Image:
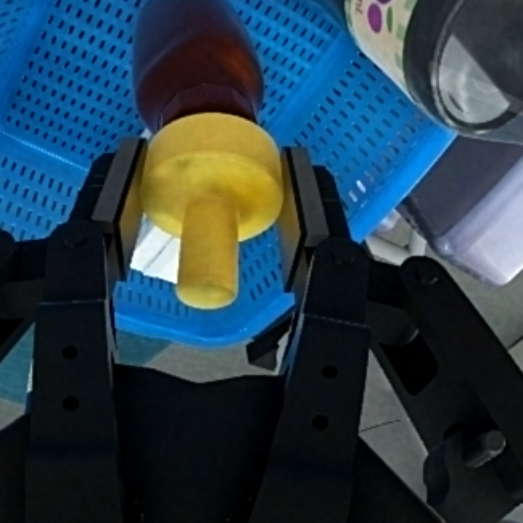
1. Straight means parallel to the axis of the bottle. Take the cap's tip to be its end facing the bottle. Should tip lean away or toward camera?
away

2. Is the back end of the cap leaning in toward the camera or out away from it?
away

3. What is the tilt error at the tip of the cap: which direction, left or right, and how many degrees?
Right, 9.9°

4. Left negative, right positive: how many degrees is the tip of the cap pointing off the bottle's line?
9.9°

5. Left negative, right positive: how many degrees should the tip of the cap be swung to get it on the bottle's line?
-9.9°

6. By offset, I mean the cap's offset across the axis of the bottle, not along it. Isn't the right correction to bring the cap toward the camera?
No

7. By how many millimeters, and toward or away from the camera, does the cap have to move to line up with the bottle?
2.7 mm away from the camera.
